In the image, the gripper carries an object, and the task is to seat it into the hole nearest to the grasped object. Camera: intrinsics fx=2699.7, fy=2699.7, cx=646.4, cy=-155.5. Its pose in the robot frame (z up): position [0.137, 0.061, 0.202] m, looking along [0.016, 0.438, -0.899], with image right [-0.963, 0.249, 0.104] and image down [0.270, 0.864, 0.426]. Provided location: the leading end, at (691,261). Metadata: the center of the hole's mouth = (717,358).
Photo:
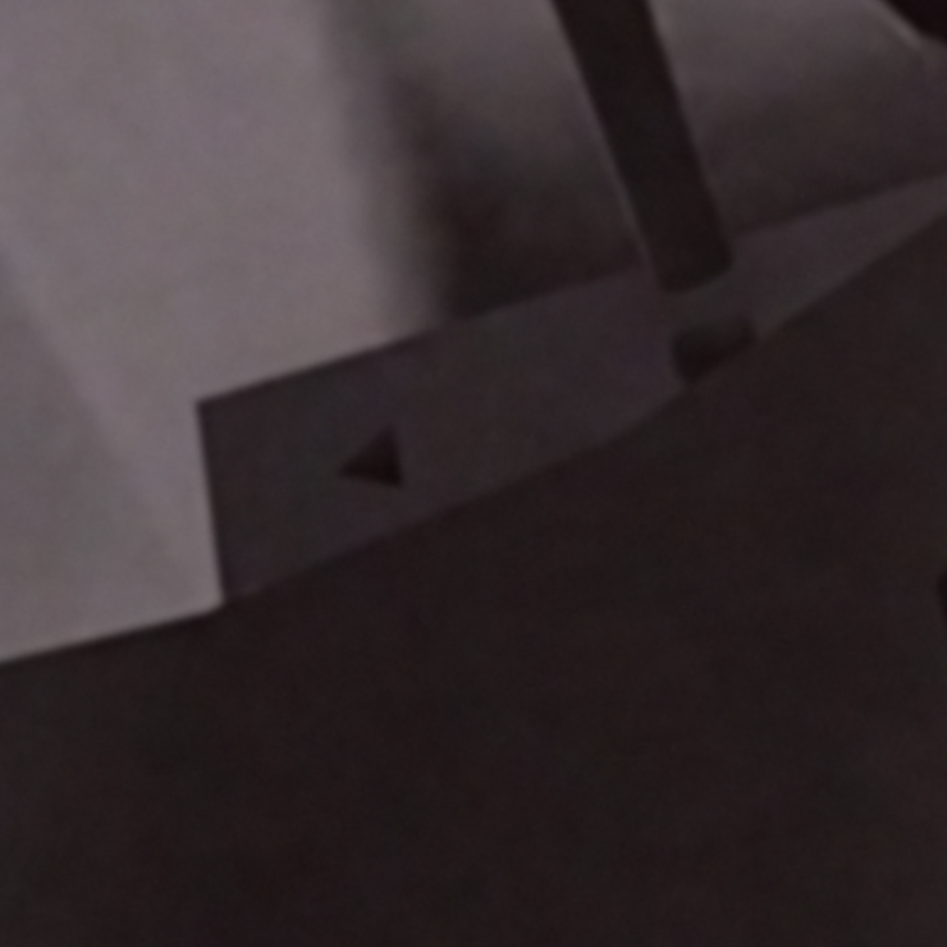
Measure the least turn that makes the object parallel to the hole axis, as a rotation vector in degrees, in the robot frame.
[1, 0, 0]
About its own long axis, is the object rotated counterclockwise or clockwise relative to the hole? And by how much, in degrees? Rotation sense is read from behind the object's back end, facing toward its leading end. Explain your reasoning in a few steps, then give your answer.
Across its leading end, its midline runs from (652,277) to (729,245)
Matched to the hole, that would run from (651,273) to (731,249)
So it's rolled about 6° counterclockwise
Answer: Counterclockwise, 6°
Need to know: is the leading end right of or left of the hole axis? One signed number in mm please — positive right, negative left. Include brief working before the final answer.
Leading end at (691,261), hole at (717,358)
Gap along the axis ≈ 13.3 mm
Pushed straight in, it lands at (724,357)
Its miss has a component of 6.8 px right
Scale that way ≈ 14.43 px/mm
Offset = 6.8 / 14.43 = 0.5 mm
Answer: 0.5
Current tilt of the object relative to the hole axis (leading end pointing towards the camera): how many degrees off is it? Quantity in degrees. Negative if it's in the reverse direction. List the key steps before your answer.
If it were straight, the object would be seen about 32° from end-on
It's seen about 31° from end-on
Its back end leans 32 - 31 = 1° towards the camera, so its leading end points away from the camera
Answer: -1
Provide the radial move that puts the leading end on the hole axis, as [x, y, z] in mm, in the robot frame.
[0.5, 0.0, 0.0]
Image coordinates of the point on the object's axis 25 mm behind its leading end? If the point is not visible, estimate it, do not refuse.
(616,51)
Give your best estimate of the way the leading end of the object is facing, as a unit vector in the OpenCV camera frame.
[0.19, 0.61, 0.77]
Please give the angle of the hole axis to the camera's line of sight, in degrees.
29°
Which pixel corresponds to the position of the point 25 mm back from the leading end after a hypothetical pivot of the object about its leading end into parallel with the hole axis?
(617,48)
